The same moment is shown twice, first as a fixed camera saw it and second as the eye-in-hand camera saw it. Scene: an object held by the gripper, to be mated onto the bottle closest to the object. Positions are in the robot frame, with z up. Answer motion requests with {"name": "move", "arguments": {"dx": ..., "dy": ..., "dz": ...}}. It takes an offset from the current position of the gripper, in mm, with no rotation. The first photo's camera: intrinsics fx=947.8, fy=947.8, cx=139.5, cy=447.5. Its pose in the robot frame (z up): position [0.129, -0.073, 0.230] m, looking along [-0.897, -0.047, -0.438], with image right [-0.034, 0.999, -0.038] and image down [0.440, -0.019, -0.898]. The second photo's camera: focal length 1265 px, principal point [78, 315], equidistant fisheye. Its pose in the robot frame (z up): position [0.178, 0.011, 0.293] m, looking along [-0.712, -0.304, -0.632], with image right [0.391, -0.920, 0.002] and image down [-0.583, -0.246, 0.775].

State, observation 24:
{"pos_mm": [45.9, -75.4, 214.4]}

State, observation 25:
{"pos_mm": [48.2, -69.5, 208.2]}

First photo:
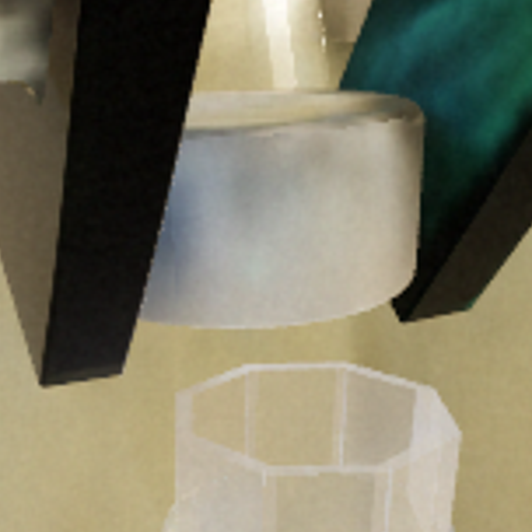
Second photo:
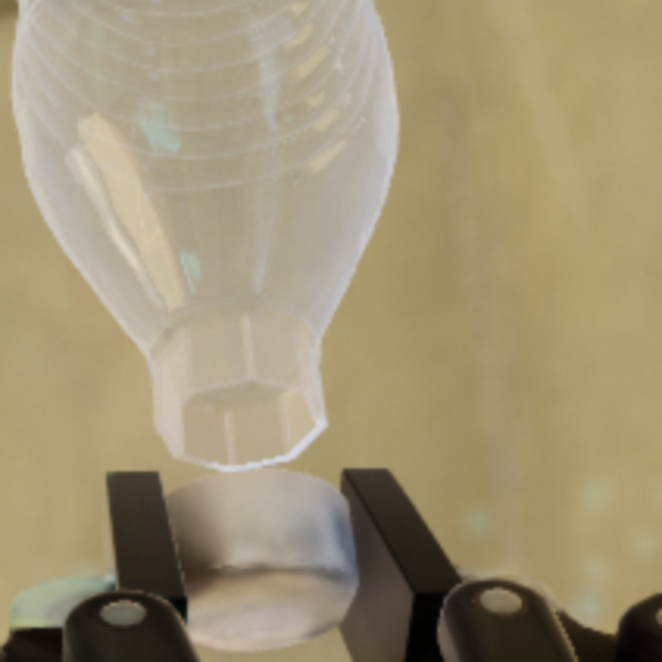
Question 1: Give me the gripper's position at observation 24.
[45.9, -75.4, 214.4]
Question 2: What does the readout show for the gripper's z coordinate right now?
208.2 mm
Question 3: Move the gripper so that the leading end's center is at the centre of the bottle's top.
{"name": "move", "arguments": {"dx": 8.7, "dy": 5.2, "dz": -8.4}}
